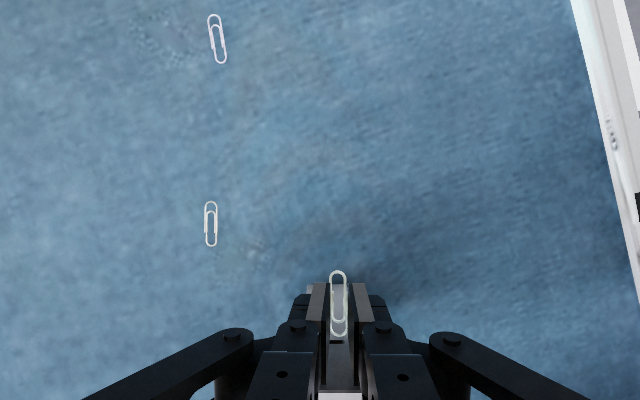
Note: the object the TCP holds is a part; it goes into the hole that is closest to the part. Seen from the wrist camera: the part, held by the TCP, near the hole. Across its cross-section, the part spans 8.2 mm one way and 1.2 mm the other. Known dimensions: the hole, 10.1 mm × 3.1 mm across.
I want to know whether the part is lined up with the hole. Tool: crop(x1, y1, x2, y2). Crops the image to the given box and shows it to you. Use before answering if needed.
crop(280, 250, 380, 350)
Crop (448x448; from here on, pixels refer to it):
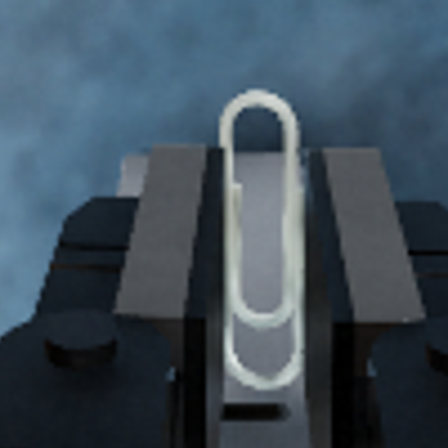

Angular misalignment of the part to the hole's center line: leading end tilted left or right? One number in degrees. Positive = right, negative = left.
-1

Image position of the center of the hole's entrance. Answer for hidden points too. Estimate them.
(227, 412)

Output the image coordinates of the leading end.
(262, 387)

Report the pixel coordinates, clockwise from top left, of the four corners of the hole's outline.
(173, 404), (280, 404), (281, 420), (173, 420)

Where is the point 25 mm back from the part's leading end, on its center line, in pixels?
(263, 129)

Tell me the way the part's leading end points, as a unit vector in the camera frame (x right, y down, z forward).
[0.00, 0.99, 0.11]

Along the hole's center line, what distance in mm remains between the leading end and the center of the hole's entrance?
2 mm

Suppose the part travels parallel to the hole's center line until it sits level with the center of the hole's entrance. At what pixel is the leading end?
(262, 412)

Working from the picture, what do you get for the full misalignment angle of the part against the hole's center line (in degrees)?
1°
